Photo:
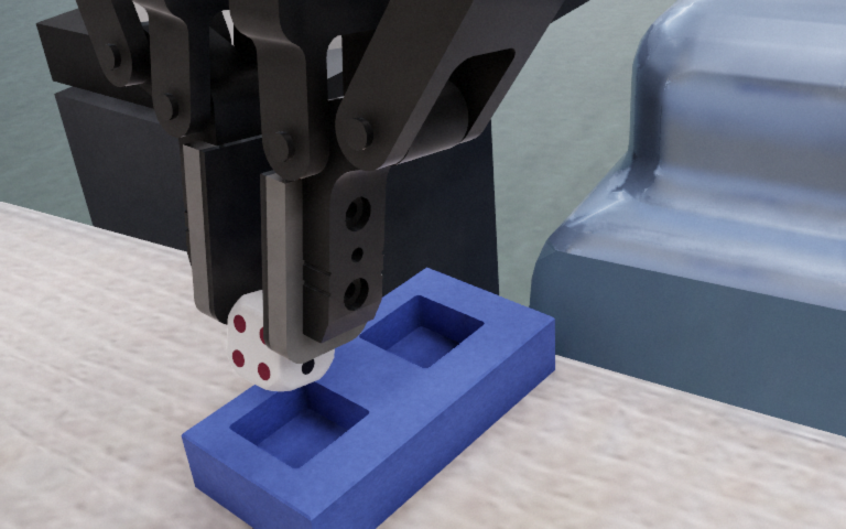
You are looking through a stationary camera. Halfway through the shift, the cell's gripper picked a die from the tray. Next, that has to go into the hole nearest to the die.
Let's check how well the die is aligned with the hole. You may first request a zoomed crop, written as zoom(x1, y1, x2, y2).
zoom(90, 240, 370, 520)
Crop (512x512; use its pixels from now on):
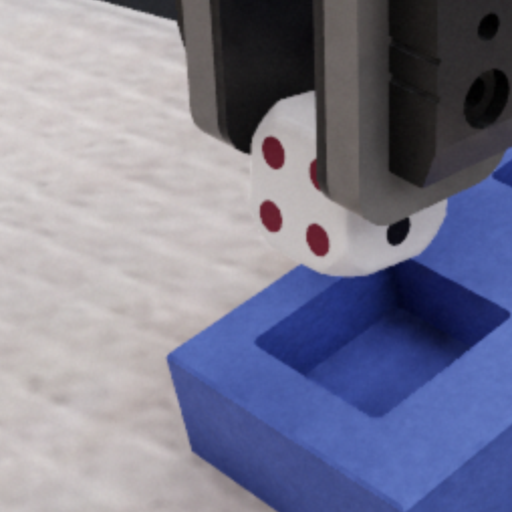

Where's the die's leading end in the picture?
x=346, y=242

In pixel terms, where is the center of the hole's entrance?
x=382, y=328

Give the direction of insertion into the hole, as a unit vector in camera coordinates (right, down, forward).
[0.08, 0.85, 0.53]

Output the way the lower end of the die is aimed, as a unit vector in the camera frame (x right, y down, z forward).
[-0.10, 0.94, 0.33]

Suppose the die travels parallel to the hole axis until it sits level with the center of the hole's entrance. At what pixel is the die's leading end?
x=361, y=317

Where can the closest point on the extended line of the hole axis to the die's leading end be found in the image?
x=368, y=252

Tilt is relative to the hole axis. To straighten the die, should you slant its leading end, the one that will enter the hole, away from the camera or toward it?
away

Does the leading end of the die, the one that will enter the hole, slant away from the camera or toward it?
toward

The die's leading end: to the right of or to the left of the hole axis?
left

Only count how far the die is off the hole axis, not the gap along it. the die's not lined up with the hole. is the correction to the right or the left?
to the right

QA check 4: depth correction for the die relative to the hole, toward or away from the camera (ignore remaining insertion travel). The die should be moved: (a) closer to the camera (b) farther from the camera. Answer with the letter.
a

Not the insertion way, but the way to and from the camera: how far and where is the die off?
3 mm too far from the camera

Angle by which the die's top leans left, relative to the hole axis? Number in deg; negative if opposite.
-13
